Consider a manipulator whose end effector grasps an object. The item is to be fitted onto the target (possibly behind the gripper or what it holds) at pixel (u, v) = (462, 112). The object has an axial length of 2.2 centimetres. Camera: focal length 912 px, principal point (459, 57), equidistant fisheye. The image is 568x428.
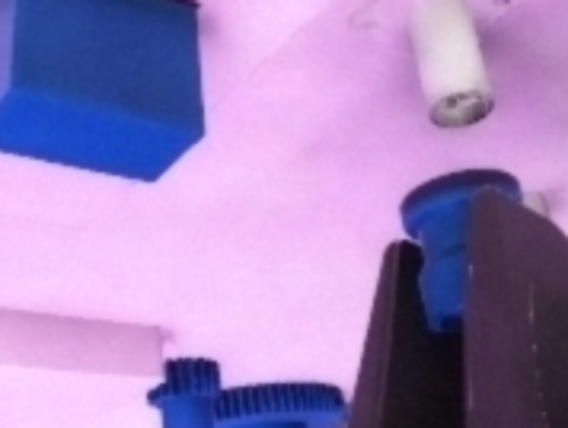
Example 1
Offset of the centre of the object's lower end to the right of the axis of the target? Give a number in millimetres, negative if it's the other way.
-3

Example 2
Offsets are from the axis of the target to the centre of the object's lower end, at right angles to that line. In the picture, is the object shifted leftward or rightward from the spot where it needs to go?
It's shifted leftward.

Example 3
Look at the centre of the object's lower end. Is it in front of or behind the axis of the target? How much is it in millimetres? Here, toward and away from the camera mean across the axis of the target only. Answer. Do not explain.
In front, 3 mm
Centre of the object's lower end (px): (458, 194)
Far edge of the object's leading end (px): (464, 215)
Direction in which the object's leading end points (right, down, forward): [-0.21, -0.84, 0.50]
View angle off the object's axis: 68 deg
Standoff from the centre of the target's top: 12 mm
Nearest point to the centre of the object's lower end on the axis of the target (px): (483, 198)
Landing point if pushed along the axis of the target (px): (437, 106)
